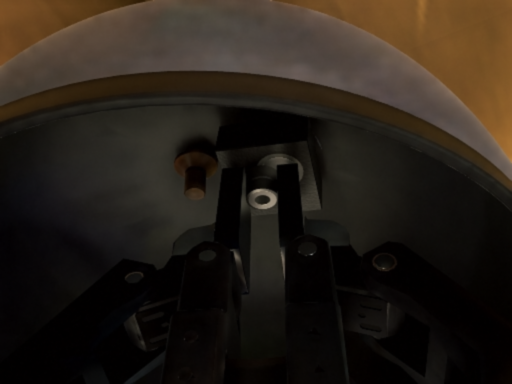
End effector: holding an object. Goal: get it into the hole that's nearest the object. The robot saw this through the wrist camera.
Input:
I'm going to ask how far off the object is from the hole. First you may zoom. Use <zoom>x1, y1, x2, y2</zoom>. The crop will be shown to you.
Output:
<zoom>210, 110, 320, 220</zoom>
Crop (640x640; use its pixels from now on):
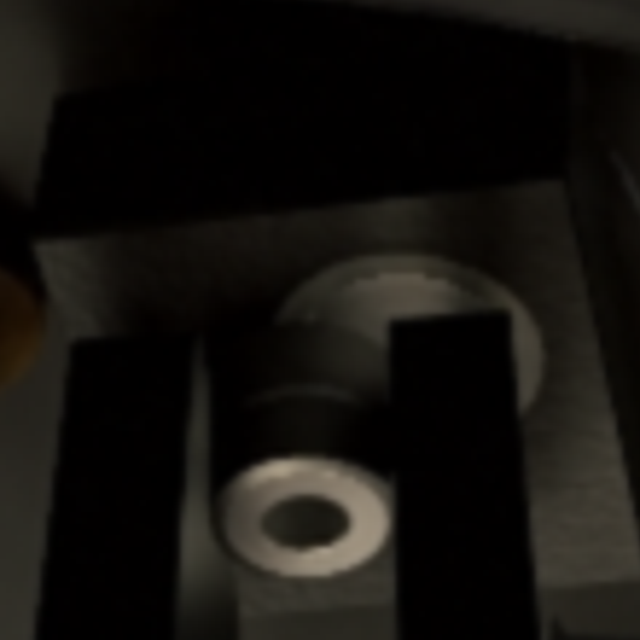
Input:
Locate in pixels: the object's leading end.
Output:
[305, 385]
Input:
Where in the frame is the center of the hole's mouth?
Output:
[405, 358]
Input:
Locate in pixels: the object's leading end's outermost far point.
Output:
[299, 450]
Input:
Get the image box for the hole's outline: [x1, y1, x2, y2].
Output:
[295, 274, 516, 437]
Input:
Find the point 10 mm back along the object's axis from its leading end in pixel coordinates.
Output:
[306, 522]
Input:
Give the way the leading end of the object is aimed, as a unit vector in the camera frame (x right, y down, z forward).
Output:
[0.00, -0.76, 0.65]
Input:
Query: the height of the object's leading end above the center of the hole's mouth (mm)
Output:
2.4
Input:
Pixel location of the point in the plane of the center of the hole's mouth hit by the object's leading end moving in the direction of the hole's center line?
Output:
[308, 356]
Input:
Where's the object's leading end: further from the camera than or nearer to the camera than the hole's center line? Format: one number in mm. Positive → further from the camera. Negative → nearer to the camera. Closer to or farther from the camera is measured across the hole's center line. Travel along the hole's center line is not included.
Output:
0.6
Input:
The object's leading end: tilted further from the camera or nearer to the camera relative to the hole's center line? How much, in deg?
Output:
4.2° nearer
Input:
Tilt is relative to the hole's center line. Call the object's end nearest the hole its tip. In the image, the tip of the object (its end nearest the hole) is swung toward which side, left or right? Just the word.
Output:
left
